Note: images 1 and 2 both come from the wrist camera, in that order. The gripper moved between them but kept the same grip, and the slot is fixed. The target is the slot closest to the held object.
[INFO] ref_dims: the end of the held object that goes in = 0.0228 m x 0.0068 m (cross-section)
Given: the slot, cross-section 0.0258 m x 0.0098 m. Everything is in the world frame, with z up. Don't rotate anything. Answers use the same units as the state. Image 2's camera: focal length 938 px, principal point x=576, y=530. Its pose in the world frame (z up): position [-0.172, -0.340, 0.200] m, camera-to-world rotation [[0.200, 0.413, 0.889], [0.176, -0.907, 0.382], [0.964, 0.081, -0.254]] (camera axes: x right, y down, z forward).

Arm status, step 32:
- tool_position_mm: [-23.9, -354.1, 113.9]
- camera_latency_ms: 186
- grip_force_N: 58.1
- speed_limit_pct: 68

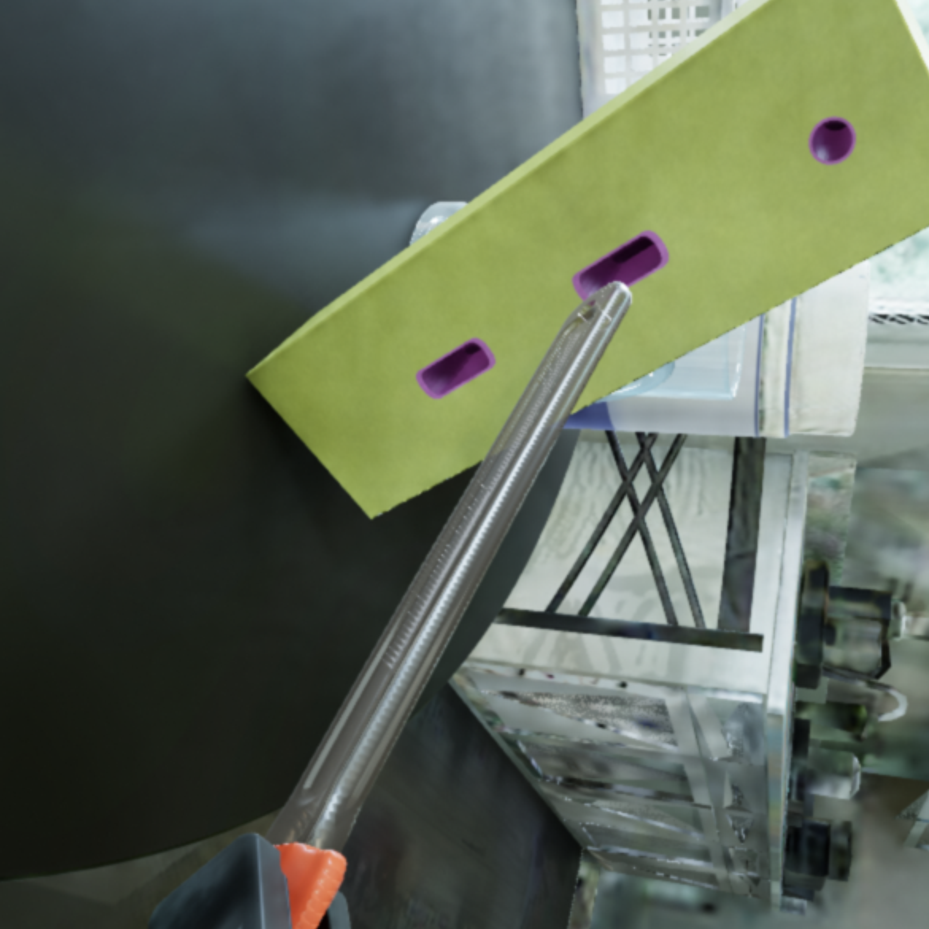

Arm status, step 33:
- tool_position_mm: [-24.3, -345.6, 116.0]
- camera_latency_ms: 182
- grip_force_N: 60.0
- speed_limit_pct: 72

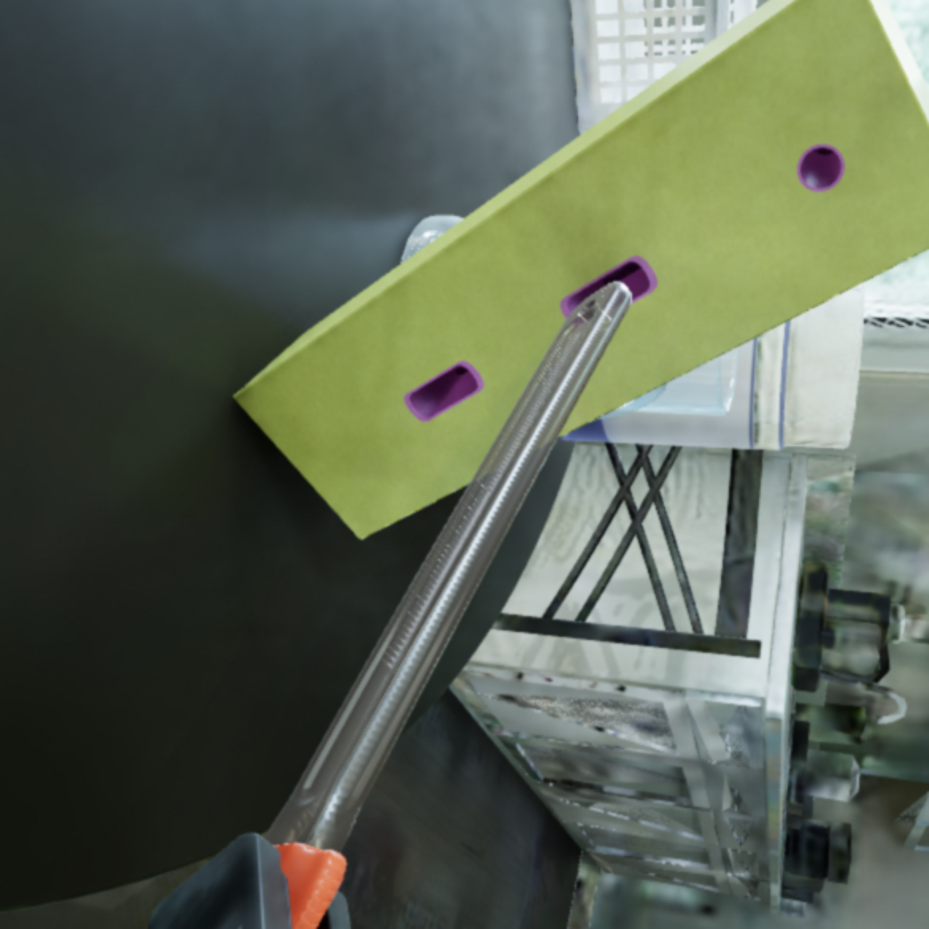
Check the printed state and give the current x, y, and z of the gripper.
[-24.3, -345.6, 116.0]
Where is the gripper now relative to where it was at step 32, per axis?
[-0.4, 8.5, 2.1]
